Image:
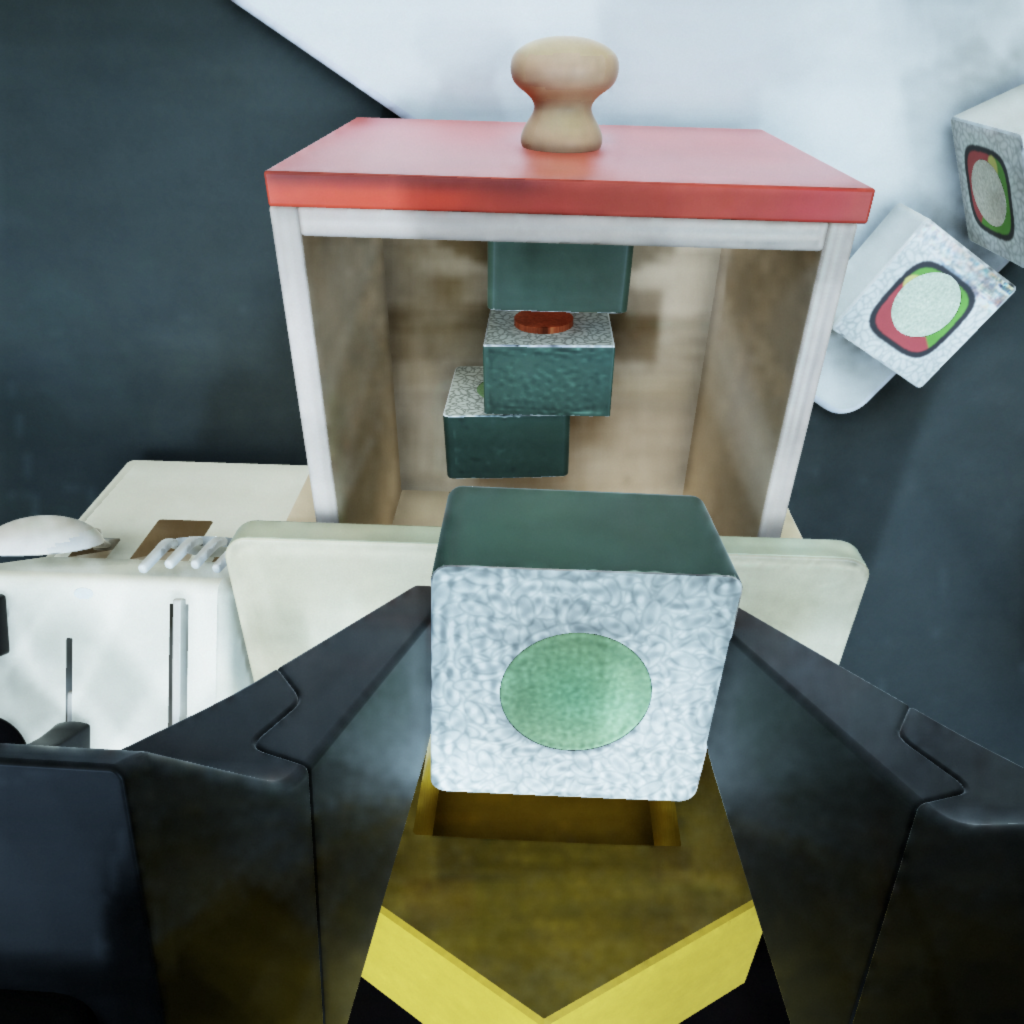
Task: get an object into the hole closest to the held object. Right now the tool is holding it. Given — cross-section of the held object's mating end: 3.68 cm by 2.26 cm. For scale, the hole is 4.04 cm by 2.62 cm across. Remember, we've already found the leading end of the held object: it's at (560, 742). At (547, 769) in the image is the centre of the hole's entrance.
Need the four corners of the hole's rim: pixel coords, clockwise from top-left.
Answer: (435, 703), (661, 713), (681, 848), (412, 835)
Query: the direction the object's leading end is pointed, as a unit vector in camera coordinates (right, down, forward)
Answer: [-0.04, 0.89, 0.45]
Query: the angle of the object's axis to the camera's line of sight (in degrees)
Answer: 47 deg
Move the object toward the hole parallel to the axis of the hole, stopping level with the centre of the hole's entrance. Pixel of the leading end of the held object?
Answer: (556, 793)
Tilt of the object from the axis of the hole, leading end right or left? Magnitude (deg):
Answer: left, 1 deg
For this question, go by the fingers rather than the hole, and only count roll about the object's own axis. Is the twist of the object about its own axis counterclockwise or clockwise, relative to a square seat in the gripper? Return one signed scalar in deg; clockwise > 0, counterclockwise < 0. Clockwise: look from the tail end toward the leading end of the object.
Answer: -1
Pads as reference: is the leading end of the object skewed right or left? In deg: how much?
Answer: 0 deg
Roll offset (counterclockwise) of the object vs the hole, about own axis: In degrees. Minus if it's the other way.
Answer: 2
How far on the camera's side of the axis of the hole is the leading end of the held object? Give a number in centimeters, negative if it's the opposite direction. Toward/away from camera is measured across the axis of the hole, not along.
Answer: 0.44
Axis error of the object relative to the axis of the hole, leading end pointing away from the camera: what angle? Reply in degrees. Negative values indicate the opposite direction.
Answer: -7
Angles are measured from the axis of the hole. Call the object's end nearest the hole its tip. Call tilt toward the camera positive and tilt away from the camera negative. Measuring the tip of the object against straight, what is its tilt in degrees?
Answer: +7°
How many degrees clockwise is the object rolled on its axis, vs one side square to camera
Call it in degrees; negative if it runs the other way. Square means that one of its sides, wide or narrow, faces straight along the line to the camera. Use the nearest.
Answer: -6
